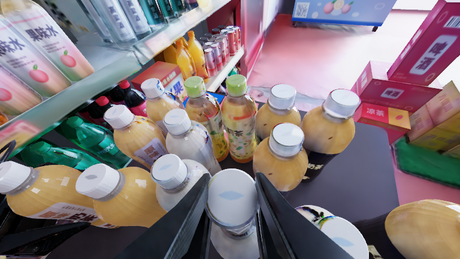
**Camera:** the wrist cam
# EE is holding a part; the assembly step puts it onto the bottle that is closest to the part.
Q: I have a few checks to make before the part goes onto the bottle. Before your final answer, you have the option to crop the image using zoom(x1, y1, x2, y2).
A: zoom(180, 150, 280, 250)
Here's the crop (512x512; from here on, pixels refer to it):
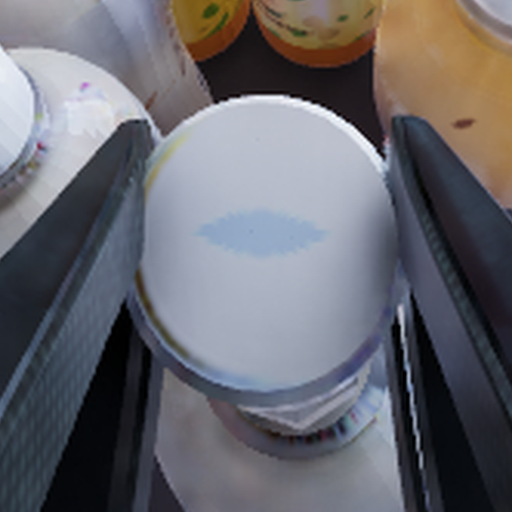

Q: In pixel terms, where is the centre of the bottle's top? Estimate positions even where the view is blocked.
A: (288, 321)

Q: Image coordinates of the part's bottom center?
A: (271, 262)

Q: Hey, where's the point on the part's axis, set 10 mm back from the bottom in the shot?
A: (266, 247)

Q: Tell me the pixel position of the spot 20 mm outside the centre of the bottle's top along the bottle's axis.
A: (280, 293)

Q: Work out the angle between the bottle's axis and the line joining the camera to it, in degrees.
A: 10 degrees

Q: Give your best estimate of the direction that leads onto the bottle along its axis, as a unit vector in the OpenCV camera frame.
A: [0.08, 0.61, 0.79]

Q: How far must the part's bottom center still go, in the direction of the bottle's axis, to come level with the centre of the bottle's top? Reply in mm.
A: Unclear when looking along the axis: about 20 to 35 mm. A side view would settle it.

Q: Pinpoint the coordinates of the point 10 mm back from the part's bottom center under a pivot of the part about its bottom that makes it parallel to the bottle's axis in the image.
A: (265, 240)

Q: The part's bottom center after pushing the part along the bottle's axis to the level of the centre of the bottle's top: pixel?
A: (283, 311)

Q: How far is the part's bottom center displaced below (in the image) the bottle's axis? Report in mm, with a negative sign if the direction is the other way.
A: -1.5

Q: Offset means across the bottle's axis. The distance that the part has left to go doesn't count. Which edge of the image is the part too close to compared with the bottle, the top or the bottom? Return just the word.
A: top

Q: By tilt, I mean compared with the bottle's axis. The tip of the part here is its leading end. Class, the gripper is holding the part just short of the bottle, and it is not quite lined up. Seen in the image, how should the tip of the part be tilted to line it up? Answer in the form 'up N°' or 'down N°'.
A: down 4°

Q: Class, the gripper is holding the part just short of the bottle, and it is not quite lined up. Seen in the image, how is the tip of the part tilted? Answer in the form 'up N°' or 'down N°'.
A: up 4°

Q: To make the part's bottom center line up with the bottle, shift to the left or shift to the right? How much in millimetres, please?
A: right, 0.6 mm

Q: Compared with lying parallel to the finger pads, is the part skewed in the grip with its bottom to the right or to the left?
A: right
